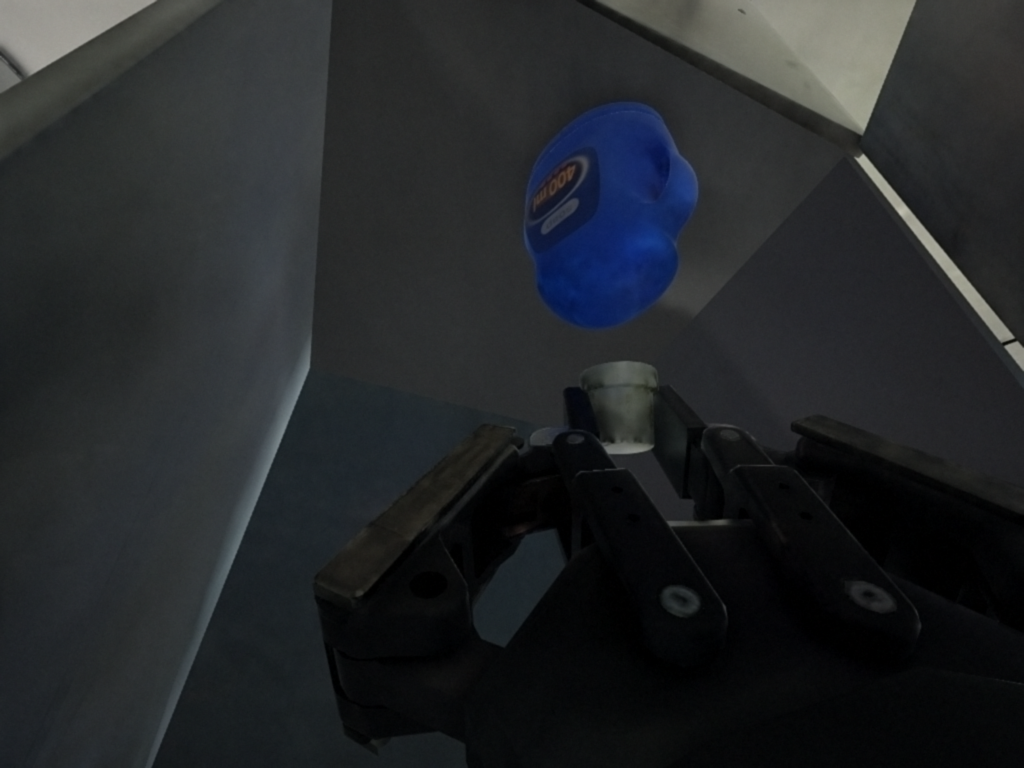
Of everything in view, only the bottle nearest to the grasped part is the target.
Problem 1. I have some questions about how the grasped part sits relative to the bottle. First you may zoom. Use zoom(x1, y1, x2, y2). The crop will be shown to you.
zoom(500, 240, 760, 500)
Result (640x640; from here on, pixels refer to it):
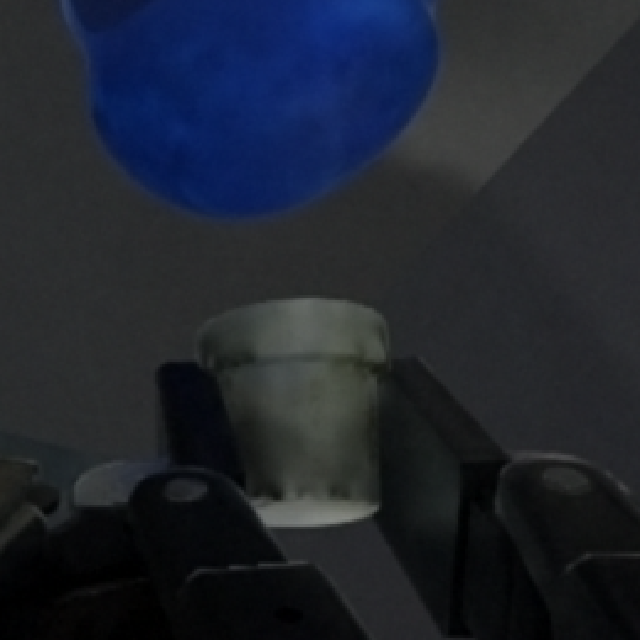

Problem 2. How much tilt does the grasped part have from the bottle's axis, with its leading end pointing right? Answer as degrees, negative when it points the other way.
3

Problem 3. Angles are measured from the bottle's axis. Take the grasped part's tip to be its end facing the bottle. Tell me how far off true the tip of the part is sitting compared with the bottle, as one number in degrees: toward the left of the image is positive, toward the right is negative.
-3°

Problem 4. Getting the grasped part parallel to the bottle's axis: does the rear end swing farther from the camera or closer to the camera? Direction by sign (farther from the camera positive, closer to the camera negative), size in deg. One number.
-19

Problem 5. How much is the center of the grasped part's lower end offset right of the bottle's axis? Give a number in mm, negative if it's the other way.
-2.3

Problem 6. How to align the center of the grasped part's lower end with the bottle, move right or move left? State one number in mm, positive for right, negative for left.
2.3

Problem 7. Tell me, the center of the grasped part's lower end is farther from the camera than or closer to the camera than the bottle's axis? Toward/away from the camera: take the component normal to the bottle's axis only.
farther

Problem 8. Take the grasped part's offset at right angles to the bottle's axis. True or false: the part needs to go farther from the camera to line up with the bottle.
False

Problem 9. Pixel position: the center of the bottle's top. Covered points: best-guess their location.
[284, 166]

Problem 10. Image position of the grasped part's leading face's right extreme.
[386, 323]

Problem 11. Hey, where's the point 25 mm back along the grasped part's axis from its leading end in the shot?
[303, 514]

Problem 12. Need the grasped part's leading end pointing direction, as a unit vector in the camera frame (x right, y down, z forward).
[0.00, -0.94, 0.33]

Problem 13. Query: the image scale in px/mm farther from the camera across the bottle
5.0

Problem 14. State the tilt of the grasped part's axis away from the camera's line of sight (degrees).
70 degrees

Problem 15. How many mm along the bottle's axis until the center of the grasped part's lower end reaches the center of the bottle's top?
27.0 mm

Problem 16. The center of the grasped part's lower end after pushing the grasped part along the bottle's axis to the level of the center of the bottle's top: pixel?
[271, 192]
